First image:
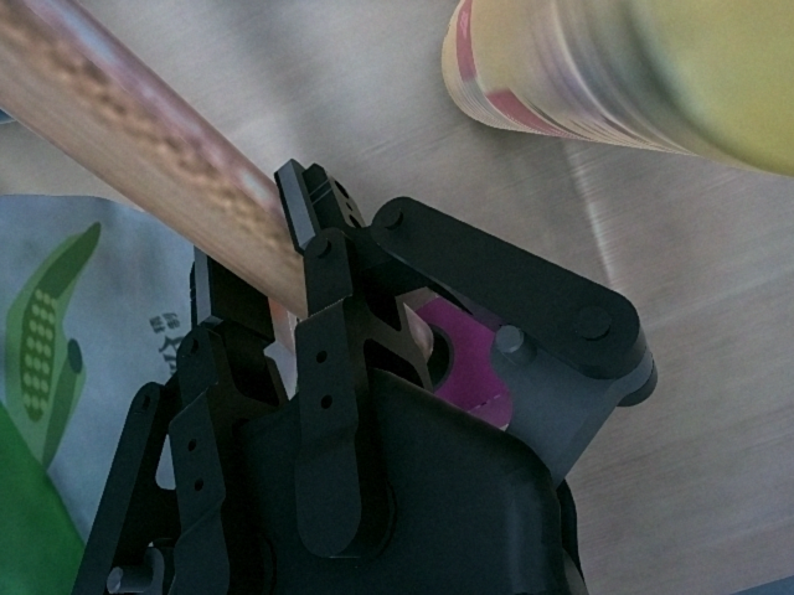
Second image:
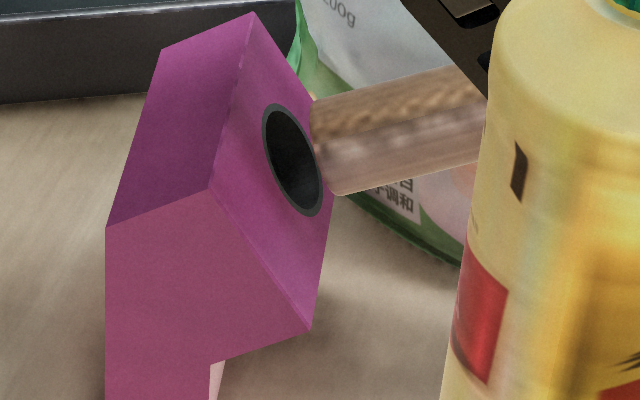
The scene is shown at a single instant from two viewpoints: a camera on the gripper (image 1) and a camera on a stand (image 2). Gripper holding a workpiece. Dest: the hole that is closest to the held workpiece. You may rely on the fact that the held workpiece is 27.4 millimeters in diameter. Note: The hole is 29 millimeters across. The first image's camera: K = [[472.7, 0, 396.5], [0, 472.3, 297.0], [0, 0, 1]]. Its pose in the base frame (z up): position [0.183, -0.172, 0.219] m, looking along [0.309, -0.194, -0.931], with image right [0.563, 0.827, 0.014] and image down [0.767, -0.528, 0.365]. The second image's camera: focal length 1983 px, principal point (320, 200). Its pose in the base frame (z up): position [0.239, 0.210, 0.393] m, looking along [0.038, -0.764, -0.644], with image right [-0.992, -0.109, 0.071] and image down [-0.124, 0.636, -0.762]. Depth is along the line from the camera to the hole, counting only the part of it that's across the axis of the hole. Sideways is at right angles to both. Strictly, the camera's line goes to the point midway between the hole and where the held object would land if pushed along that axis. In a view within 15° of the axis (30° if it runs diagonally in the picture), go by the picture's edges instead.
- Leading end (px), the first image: (405, 351)
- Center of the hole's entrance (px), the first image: (416, 359)
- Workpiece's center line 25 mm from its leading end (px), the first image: (367, 320)
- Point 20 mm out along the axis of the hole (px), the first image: (394, 342)
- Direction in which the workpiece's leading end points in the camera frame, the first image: [0.56, 0.52, 0.65]
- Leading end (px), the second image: (324, 149)
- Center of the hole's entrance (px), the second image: (292, 159)
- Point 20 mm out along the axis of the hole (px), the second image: (355, 136)
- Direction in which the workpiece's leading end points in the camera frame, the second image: [-0.94, 0.24, 0.25]
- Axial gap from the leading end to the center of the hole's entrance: 9.8 mm
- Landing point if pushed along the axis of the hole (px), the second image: (293, 160)
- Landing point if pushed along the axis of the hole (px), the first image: (415, 359)
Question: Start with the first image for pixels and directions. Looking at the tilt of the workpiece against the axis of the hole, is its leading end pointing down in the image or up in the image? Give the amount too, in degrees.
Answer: Down, 1°
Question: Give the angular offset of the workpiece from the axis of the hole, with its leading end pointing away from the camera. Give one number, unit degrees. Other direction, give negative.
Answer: -10
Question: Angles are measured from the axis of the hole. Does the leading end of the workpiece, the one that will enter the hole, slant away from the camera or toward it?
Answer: toward
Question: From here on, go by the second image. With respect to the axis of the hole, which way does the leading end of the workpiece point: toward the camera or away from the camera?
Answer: Toward
